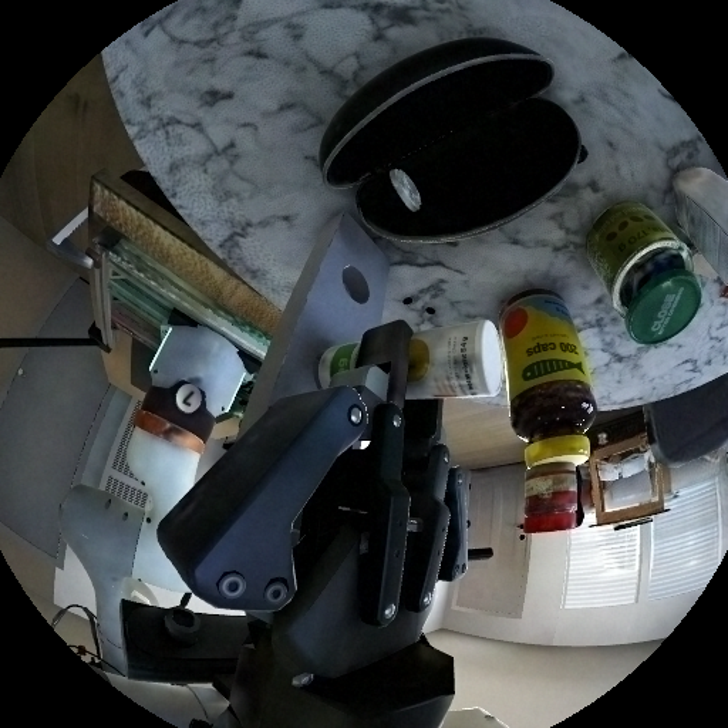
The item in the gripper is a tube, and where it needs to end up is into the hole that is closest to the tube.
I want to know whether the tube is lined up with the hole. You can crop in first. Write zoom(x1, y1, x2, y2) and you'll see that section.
zoom(210, 250, 520, 560)
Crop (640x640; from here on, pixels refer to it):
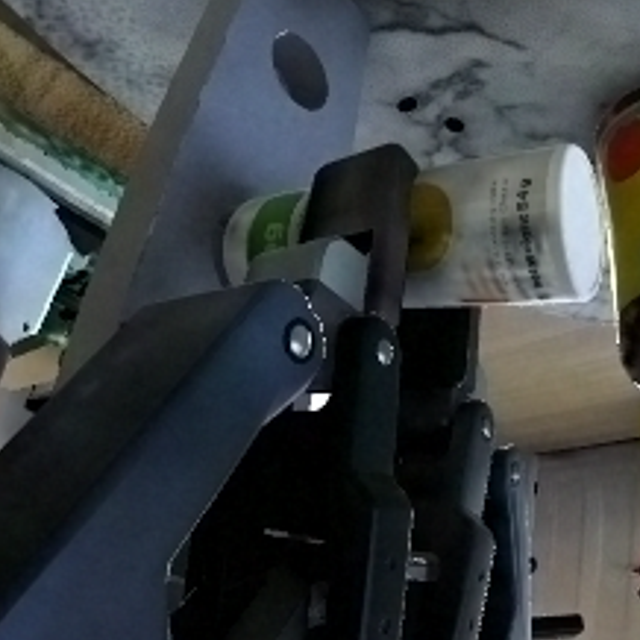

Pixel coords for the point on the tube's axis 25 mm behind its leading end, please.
[339, 245]

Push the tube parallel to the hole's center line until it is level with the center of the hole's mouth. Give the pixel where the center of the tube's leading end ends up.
[249, 257]

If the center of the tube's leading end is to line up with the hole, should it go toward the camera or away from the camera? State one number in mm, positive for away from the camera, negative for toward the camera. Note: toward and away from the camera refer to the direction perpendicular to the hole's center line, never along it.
+2

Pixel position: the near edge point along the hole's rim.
[214, 268]

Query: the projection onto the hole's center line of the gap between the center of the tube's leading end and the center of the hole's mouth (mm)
6 mm

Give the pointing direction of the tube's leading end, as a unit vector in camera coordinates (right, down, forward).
[-0.74, 0.08, 0.67]

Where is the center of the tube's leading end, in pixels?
[265, 252]

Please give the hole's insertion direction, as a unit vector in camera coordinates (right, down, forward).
[-0.78, 0.22, 0.59]

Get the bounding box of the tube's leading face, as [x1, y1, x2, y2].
[222, 198, 303, 307]

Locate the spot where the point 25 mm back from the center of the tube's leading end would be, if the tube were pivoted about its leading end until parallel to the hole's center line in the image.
[343, 230]

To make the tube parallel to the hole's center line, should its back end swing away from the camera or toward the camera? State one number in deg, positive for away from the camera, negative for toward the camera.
+6

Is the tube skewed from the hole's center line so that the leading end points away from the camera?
Yes

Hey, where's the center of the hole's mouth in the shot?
[253, 257]
